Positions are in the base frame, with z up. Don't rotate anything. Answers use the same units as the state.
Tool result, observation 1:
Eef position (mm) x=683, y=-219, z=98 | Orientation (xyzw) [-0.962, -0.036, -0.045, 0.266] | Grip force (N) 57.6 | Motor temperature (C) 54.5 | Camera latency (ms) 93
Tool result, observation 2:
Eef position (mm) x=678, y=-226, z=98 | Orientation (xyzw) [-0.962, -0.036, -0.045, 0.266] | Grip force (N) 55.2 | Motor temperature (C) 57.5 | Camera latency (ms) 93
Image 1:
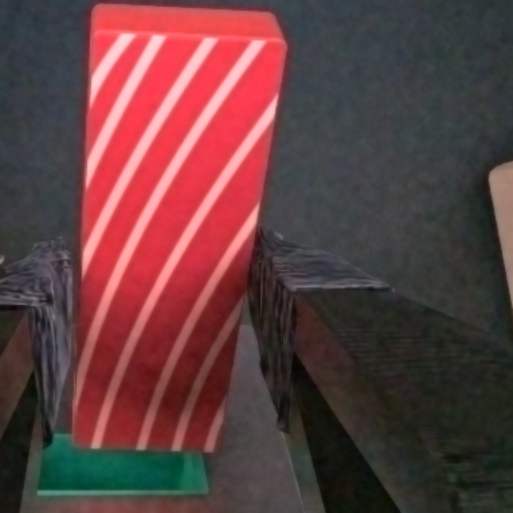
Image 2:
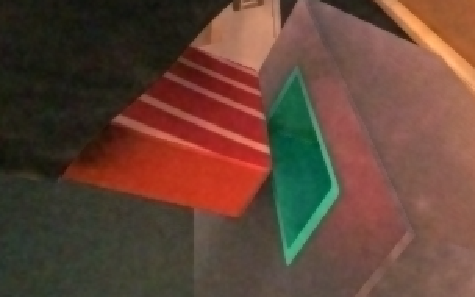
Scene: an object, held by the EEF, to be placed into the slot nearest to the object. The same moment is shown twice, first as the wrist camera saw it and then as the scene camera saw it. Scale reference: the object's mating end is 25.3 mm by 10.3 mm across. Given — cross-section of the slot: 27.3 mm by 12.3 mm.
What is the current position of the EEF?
x=678, y=-226, z=98
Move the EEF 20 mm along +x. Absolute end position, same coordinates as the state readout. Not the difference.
x=698, y=-226, z=98
